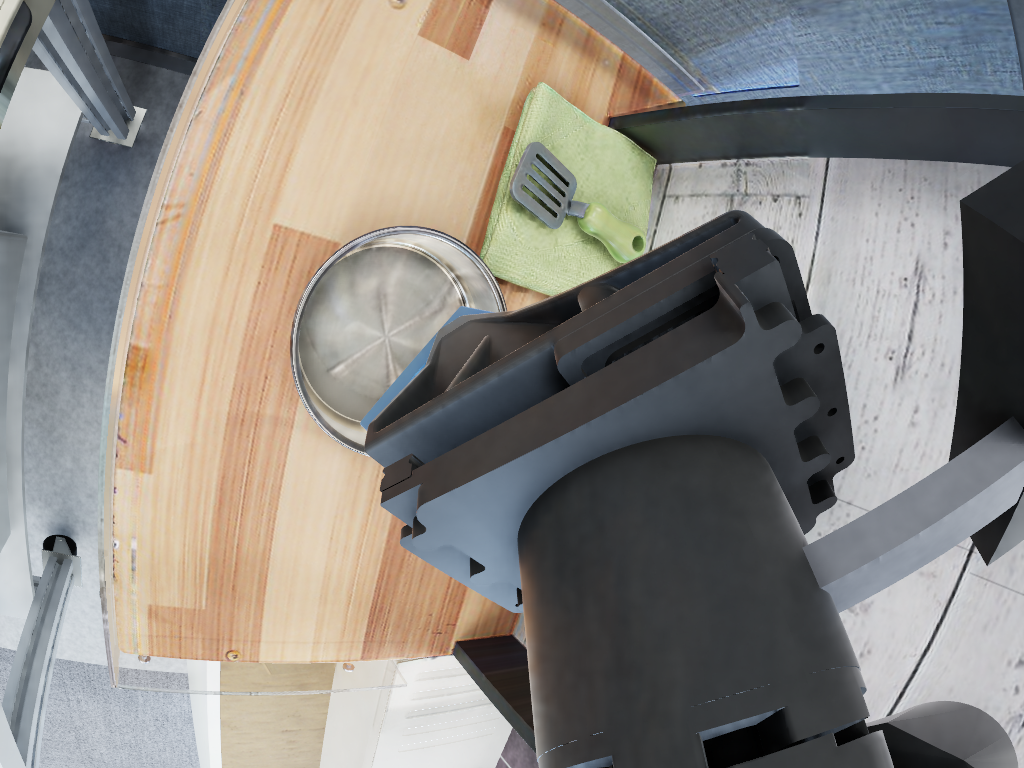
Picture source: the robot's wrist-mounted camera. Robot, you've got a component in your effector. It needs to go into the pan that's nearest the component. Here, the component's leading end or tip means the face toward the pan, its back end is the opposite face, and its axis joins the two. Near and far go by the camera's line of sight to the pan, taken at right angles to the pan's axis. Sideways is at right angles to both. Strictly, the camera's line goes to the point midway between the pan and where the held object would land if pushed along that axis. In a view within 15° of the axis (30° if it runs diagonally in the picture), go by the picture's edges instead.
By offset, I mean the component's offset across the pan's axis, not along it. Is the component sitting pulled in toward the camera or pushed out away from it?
Pushed out away from the camera, 9.5 mm.

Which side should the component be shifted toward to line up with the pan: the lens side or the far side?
the lens side

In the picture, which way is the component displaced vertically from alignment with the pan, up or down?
Down
